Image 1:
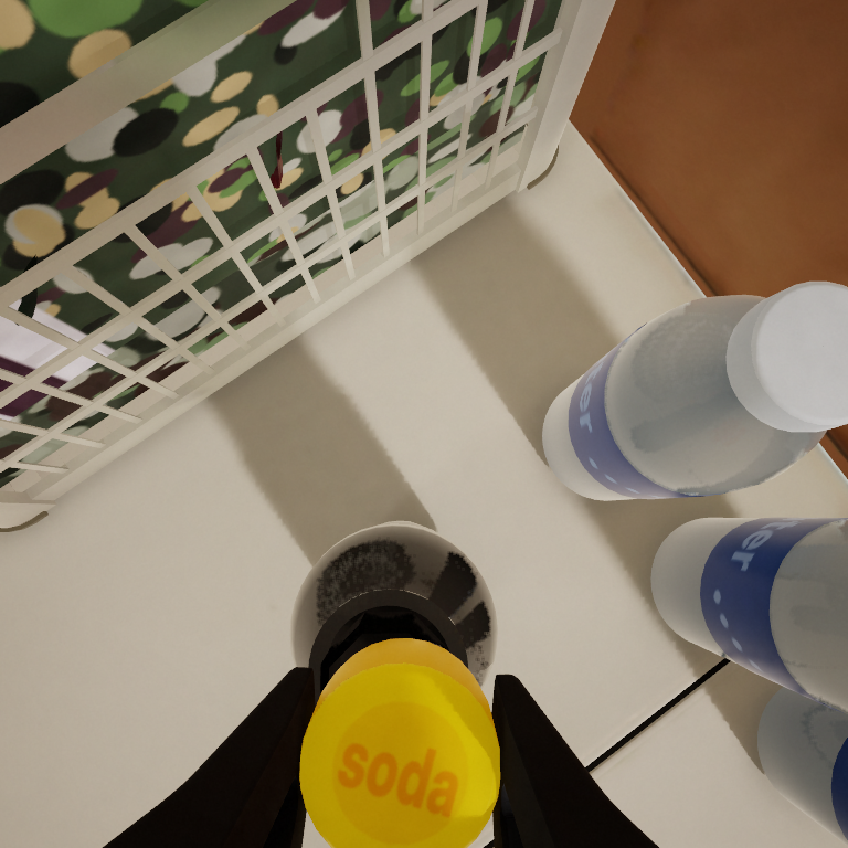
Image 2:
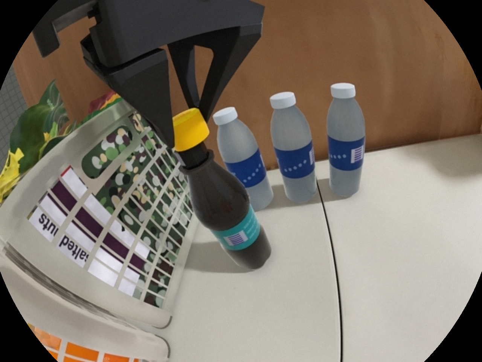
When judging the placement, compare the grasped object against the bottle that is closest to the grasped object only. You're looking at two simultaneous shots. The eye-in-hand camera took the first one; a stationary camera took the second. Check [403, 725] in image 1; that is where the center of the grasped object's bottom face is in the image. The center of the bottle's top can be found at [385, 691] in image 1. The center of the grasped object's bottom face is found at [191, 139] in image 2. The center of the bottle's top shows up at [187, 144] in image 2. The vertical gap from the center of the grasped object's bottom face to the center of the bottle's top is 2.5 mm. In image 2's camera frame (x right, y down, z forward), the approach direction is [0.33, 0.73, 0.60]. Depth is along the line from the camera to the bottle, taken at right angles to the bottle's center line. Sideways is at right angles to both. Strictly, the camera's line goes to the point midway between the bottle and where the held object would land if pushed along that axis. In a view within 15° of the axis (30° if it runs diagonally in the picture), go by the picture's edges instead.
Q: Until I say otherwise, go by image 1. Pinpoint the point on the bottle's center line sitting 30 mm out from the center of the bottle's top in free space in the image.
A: [376, 754]

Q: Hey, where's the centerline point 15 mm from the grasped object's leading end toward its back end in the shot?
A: [400, 760]

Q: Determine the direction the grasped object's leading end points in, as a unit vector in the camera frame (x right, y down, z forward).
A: [-0.01, 0.11, 0.99]

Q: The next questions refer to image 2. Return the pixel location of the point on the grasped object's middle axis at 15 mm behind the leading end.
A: [182, 121]

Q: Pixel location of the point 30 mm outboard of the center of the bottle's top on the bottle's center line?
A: [168, 108]

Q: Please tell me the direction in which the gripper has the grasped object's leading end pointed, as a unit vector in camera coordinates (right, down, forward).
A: [0.33, 0.72, 0.61]

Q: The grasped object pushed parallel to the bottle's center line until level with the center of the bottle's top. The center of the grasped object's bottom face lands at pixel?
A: [193, 142]

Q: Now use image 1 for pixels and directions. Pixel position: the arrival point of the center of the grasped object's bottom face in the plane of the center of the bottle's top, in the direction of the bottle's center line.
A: [403, 721]

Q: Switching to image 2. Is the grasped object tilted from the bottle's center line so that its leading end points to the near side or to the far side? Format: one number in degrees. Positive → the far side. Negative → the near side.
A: 1.1

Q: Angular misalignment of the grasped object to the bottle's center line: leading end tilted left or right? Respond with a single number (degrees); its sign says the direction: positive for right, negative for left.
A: 0.4

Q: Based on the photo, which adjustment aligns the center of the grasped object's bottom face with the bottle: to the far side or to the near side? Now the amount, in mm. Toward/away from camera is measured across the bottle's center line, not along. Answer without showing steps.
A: Far side, 3 mm

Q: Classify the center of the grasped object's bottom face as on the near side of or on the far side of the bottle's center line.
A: Near side

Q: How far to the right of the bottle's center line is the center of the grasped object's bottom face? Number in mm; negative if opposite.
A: 5

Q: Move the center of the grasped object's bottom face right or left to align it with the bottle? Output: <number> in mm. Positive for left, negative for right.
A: 5

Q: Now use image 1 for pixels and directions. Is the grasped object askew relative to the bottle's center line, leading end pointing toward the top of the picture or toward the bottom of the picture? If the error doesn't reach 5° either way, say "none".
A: none
